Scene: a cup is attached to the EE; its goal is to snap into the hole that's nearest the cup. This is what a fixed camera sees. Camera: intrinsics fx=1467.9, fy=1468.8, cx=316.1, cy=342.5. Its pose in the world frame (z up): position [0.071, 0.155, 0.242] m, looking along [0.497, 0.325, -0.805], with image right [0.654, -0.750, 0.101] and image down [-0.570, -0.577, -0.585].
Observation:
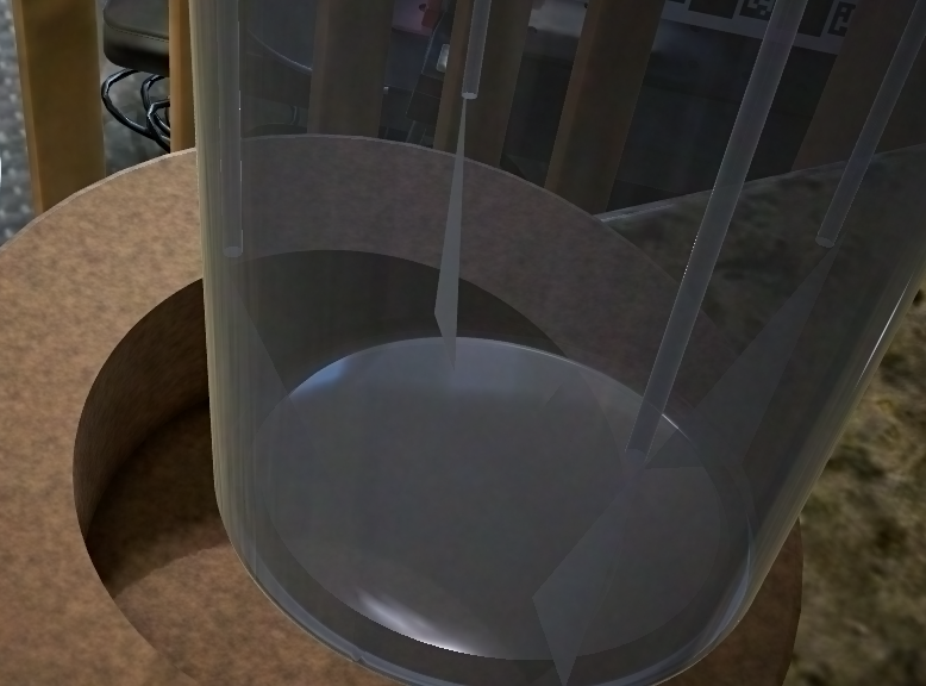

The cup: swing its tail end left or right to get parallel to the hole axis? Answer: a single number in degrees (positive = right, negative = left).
5

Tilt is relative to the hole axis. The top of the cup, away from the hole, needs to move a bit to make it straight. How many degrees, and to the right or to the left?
5° to the right

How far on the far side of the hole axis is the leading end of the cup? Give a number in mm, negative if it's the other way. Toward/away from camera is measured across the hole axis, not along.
-8.1

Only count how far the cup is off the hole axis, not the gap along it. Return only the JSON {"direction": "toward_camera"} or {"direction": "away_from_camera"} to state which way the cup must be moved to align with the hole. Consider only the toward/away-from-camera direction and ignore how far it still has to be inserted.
{"direction": "away_from_camera"}

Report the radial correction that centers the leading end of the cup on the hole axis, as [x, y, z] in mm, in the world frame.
[-0.3, 20.5, 0.0]
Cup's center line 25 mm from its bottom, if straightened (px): (526, 389)
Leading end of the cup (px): (485, 494)
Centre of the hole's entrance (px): (353, 464)

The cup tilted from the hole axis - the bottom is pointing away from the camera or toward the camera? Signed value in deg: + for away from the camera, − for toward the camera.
-15

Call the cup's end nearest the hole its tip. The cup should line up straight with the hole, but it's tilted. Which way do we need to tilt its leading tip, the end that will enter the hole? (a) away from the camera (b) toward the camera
a
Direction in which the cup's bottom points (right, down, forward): [-0.08, 0.78, 0.62]
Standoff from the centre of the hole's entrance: 15.6 mm
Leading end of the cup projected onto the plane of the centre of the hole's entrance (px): (464, 550)

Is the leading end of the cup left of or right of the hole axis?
Right

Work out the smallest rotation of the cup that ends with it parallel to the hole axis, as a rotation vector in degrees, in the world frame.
[11, -11, 0]

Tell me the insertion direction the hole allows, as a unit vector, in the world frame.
[0.00, 0.00, -1.00]

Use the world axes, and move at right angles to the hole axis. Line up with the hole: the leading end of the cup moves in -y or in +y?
+y
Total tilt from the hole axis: 16°
